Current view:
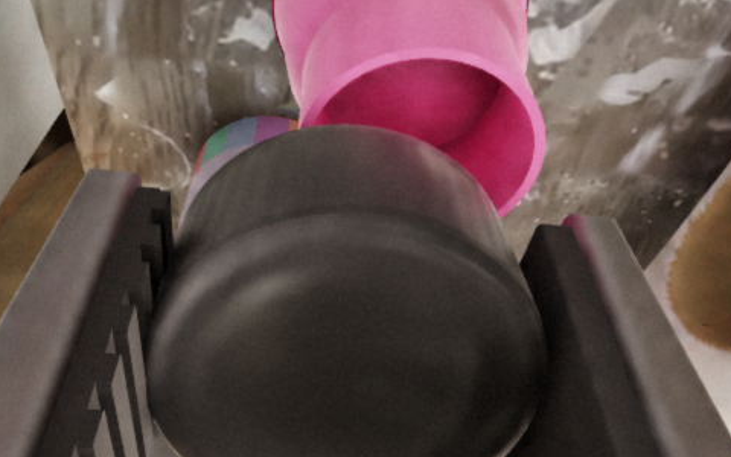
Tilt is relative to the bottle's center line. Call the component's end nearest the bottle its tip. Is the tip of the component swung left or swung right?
It's swung left.

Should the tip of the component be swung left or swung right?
It should be swung right.

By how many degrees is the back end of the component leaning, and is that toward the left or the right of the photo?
2°, toward the right.

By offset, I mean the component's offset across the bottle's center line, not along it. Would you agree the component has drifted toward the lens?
No

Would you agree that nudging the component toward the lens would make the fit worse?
No

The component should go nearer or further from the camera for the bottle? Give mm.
Nearer, 7 mm.

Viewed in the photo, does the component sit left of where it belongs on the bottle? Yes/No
Yes

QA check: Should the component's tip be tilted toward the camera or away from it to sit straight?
The tip should be tilted 12° toward the camera.

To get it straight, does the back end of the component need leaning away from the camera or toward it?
Away from the camera

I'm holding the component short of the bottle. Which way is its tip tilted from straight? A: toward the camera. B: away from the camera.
B
